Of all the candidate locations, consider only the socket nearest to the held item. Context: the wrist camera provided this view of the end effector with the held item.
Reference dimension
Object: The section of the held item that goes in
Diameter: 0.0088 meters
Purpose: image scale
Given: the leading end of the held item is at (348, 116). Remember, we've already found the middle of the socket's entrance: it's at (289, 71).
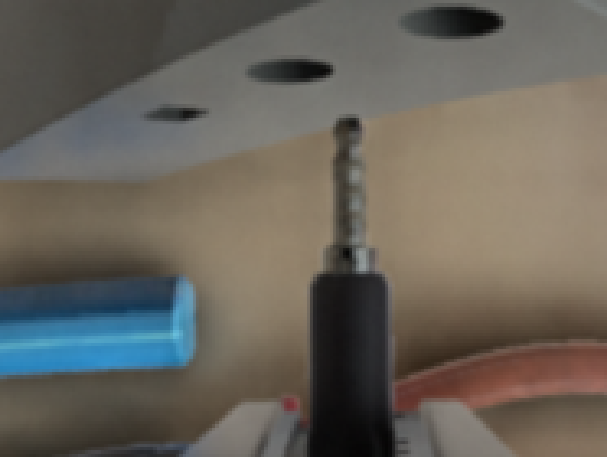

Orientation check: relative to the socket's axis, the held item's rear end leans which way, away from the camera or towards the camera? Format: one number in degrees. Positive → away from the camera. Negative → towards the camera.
4
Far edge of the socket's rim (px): (291, 82)
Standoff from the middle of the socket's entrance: 5.8 mm
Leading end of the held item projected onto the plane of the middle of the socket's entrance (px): (347, 66)
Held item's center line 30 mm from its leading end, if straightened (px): (352, 392)
